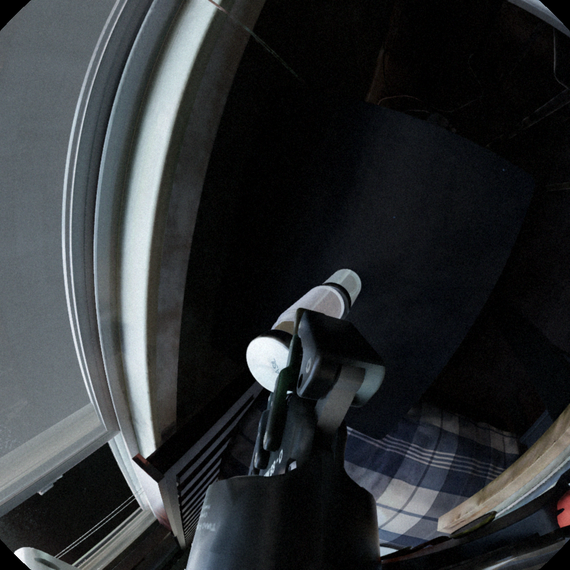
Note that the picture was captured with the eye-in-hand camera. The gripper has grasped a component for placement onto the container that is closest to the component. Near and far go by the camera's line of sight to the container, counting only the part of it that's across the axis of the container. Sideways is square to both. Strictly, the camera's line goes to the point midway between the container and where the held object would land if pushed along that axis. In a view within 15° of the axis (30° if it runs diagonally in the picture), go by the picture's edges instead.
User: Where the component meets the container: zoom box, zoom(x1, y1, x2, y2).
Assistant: zoom(220, 260, 350, 390)
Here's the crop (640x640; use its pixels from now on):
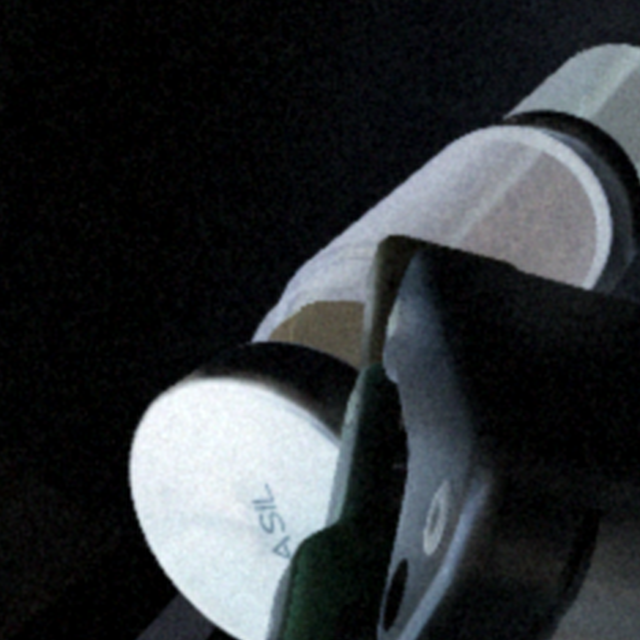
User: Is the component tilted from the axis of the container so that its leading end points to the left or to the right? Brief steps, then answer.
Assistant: Leading end at (310, 482)
10 mm back along its center line: (271, 517)
If it were straight, that would be at (278, 518)
The difference has a component of 6.6 px to the left
At about 7.47 px/mm, that's 6.6 / 7.47 = 0.9 mm
Its tail end leans asin(0.9 / 10) = 5° that way, so its leading end points to the right
Answer: right
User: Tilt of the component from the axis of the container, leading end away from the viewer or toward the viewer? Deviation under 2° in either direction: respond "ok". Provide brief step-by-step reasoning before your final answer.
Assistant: If it were straight, the component would be seen about 40° from end-on
It's seen about 45° from end-on
Its tail end leans 45 - 40 = 5° away from the viewer, so its leading end points toward the viewer
Answer: toward
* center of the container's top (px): (355, 400)
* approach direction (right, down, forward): [0.42, -0.26, 0.87]
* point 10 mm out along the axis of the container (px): (329, 429)
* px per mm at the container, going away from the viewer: 5.2
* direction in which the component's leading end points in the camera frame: [0.52, -0.26, 0.82]
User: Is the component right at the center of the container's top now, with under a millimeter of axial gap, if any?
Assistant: no
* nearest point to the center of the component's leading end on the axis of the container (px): (288, 475)
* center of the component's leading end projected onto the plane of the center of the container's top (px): (376, 406)
